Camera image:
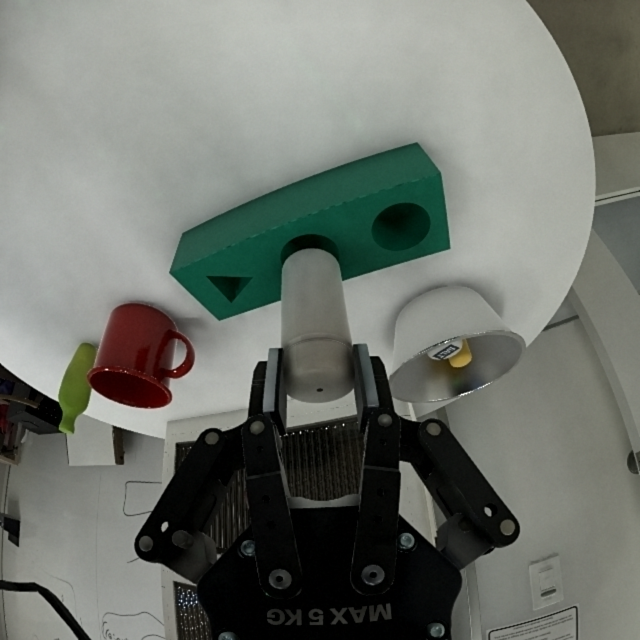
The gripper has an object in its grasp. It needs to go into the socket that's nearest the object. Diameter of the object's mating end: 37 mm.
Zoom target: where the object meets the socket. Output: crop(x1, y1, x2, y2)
crop(180, 210, 450, 480)
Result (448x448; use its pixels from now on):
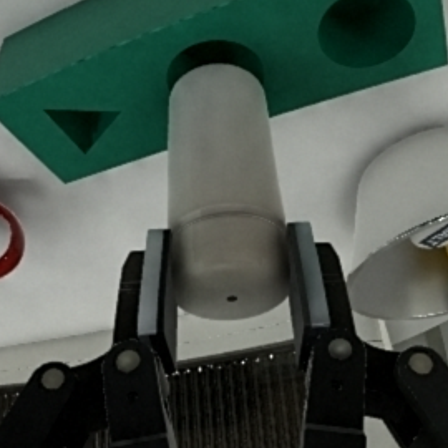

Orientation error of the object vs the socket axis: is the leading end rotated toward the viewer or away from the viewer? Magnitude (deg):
Away, 4°

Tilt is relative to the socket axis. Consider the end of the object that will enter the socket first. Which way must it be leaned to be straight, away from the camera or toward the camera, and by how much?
Toward the camera, 4°
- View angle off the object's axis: 41°

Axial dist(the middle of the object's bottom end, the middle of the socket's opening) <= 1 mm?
No
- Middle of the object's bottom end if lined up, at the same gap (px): x=217, y=95
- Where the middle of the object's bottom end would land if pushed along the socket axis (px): x=215, y=81
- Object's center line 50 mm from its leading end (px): x=224, y=199
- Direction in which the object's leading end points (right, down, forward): [-0.06, -0.76, 0.65]
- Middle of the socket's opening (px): x=215, y=78
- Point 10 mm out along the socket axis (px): x=217, y=95
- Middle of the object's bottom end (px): x=217, y=98

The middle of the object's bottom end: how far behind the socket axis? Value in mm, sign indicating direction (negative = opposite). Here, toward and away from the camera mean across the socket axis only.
1.7

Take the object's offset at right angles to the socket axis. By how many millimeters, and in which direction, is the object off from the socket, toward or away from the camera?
1.7 mm away from the camera
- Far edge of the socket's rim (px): x=218, y=112

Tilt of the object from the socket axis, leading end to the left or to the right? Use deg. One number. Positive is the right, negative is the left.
0
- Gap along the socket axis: 9.8 mm
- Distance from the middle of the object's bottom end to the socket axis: 1.7 mm
